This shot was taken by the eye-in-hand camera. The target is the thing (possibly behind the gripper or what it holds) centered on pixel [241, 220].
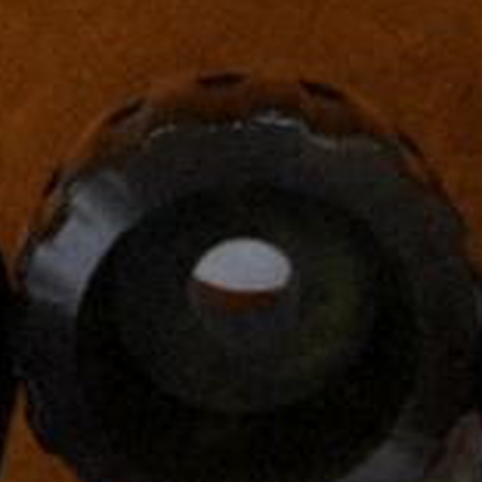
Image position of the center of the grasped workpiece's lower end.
[241, 261]
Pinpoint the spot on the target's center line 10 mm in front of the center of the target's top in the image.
[236, 240]
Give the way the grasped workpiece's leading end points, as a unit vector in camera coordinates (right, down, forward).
[-0.01, -0.30, 0.95]
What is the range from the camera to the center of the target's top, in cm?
13.2 cm
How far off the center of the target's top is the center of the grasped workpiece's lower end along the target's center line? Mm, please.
8.7 mm
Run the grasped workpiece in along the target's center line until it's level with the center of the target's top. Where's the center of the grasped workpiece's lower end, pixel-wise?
[245, 243]
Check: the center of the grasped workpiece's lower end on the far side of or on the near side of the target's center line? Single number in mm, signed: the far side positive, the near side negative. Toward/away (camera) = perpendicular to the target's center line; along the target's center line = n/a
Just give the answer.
3.7
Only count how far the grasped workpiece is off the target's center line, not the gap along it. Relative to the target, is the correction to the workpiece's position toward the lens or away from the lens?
Toward the lens
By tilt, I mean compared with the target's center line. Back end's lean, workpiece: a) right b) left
a
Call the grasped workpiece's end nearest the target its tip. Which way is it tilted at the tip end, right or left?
left
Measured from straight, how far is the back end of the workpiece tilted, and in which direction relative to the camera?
2°, toward the camera
